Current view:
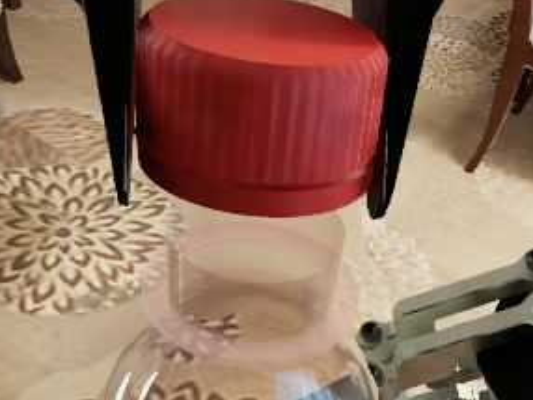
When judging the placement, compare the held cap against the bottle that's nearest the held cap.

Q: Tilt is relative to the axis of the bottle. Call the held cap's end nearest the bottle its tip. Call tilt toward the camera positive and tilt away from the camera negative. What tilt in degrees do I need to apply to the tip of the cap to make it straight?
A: -7°
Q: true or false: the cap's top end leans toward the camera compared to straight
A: false
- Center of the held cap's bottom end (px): (256, 162)
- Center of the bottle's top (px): (253, 283)
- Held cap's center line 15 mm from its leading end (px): (265, 47)
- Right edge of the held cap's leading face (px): (370, 174)
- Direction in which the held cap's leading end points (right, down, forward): [-0.15, 0.78, 0.60]
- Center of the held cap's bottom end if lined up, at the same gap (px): (262, 162)
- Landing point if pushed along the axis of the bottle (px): (247, 284)
